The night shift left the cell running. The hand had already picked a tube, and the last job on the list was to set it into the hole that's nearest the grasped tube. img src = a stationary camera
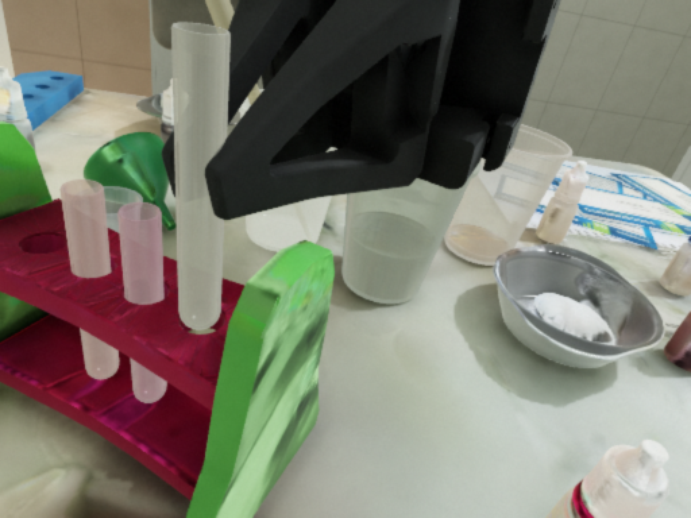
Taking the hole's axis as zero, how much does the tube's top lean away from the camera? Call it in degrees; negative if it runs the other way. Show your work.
If it were straight, the tube would be seen about 49° from end-on
It's seen about 48° from end-on
Its top leans 49 - 48 = 1° towards the camera, so its lower end points away from the camera
Answer: -1
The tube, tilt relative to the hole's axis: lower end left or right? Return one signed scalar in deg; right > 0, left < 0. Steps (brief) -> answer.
Lower end at (200, 324)
50 mm back along its center line: (200, 155)
If it were straight, that would be at (204, 154)
The difference has a component of 3.2 px left
At about 4.7 px/mm, that's 3.2 / 4.7 = 0.7 mm
Its top leans asin(0.7 / 50) = 1° that way, so its lower end points right
Answer: 1
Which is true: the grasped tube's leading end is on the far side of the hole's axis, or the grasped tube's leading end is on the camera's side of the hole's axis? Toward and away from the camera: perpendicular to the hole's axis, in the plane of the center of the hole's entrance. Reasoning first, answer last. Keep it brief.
Lower end at (200, 324), hole at (202, 318)
Gap along the axis ≈ 2.4 mm
Pushed straight in, it lands at (199, 331)
Its miss has a component of 13.1 px towards the camera
Scale that way ≈ 2.33 px/mm
Offset = 13.1 / 2.33 = 5.6 mm
Answer: Camera's side
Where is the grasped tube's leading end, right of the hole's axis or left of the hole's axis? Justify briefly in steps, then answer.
Lower end at (200, 324), hole at (202, 318)
Gap along the axis ≈ 2.4 mm
Pushed straight in, it lands at (199, 331)
Its miss has a component of 2.3 px left
Scale that way ≈ 3.66 px/mm
Offset = 2.3 / 3.66 = 0.6 mm
Answer: Left
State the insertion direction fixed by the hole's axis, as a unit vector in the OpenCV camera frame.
[-0.18, 0.83, 0.53]
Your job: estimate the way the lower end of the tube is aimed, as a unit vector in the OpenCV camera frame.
[-0.17, 0.83, 0.54]
